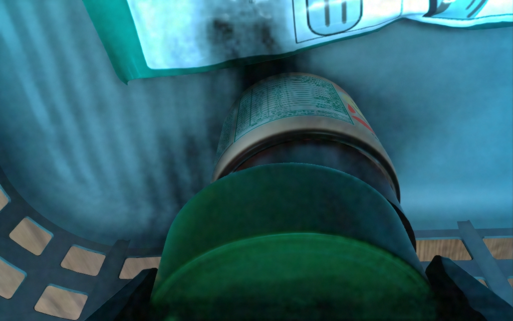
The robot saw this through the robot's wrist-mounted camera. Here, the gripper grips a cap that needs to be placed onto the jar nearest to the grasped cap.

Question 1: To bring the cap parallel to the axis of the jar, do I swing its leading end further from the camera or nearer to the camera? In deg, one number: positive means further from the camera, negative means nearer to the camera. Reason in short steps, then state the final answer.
If it were straight, the cap would be seen about 47° from end-on
It's seen about 46° from end-on
Its rear end leans 47 - 46 = 1° nearer to the camera, so its leading end points further from the camera
So: -1
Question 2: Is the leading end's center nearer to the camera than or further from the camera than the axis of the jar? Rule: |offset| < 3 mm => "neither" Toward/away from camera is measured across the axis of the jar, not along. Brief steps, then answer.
Leading end at x=284, y=264, jar at x=312, y=264
Gap along the axis ≈ 3.2 mm
Pushed straight on, it lands at x=284, y=256
Its miss has a component of 11.2 px nearer to the camera
Scale that way ≈ 2.47 px/mm
Offset = 11.2 / 2.47 = 4.5 mm
So: nearer
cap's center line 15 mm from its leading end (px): x=288, y=310
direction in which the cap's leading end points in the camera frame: [0.00, -0.51, 0.86]
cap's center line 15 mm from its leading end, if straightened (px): x=288, y=311
